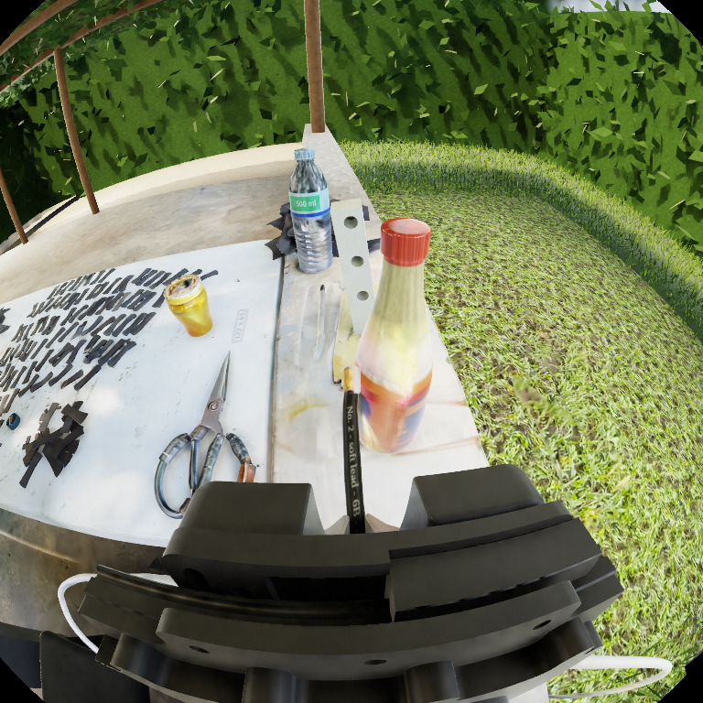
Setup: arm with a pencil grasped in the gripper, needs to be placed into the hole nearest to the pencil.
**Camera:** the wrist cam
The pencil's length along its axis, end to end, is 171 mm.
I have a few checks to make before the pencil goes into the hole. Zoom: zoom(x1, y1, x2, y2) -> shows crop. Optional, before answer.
zoom(200, 210, 460, 470)
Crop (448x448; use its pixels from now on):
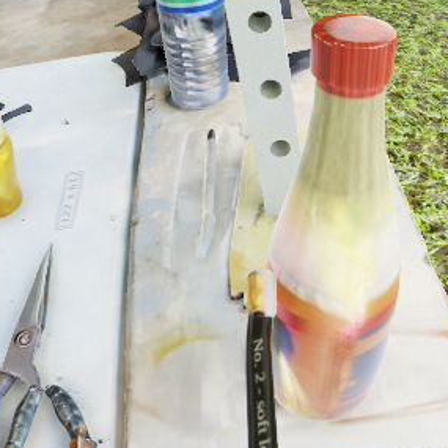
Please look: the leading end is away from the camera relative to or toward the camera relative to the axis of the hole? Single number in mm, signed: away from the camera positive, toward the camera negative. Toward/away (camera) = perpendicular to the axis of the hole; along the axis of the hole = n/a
0
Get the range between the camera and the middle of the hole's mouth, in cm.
34.5 cm
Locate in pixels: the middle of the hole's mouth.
(270,89)
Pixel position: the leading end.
(261,277)
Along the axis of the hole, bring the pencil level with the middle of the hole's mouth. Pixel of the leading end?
(257,89)
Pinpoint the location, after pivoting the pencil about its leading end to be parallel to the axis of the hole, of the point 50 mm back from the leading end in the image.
(263,385)
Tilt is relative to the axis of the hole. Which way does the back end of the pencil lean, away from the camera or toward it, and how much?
Toward the camera, 3 degrees.
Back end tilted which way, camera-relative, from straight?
Toward the camera.
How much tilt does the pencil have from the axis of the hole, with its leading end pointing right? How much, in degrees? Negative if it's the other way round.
-1
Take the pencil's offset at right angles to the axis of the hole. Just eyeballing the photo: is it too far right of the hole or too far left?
It's too far left.
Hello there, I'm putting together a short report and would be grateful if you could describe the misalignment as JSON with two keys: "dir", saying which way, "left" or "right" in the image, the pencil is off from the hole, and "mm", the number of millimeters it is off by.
{"dir": "left", "mm": 8}
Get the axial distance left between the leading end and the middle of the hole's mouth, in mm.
153 mm
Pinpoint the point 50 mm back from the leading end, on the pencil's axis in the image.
(266,380)
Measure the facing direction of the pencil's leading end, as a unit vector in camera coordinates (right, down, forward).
[-0.03, -0.67, 0.74]
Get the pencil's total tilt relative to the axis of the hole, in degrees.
4 degrees
